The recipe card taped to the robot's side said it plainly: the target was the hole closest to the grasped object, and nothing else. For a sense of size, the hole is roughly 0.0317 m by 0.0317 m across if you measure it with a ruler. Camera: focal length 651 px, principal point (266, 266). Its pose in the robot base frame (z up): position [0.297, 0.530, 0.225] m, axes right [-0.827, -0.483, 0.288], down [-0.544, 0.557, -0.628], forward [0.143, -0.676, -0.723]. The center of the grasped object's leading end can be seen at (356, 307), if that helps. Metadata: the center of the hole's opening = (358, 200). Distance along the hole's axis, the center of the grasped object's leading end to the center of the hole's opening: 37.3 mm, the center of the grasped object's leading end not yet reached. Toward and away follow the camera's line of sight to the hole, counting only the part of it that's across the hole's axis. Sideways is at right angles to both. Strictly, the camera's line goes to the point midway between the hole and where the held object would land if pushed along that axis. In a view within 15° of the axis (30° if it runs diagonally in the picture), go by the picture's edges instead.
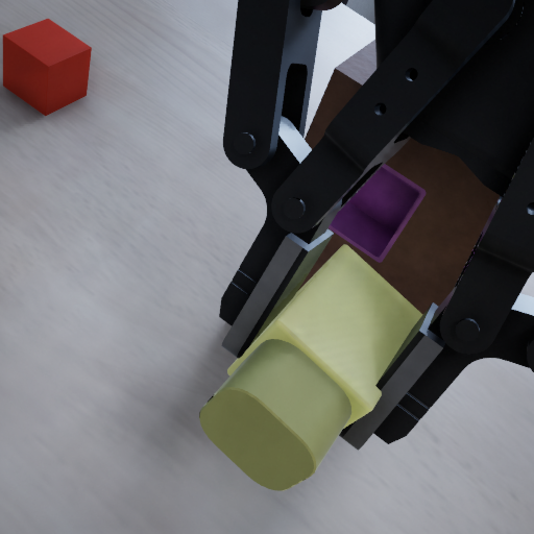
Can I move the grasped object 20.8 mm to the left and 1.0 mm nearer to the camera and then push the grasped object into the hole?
No. Turn the grasped object 10.9° anticlockwise, as seen from its back end. Then make that move, and push it straight in.
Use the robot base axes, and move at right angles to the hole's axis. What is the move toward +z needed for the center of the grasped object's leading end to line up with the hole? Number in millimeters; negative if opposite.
3.5
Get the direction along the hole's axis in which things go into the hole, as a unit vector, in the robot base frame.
[-0.05, -1.00, 0.00]
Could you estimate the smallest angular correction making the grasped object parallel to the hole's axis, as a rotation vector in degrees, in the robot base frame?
[-1, 0, 0]
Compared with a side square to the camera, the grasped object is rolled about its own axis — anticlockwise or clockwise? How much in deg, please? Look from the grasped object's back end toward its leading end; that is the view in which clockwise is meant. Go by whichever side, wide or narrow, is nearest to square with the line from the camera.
Clockwise, 8.2°
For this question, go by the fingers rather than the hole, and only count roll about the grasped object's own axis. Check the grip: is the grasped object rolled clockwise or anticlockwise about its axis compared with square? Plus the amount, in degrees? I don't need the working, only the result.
Clockwise, 10.1°
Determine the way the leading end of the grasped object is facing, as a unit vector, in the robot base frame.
[-0.05, -1.00, -0.01]
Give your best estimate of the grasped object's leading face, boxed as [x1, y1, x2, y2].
[292, 242, 429, 365]
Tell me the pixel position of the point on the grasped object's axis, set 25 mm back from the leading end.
(315, 361)
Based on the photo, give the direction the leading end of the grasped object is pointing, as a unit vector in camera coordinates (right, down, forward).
[0.52, -0.52, 0.67]
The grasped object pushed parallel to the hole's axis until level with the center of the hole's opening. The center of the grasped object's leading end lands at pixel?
(406, 242)
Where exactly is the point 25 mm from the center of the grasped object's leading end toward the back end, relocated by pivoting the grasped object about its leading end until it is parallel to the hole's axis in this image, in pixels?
(315, 361)
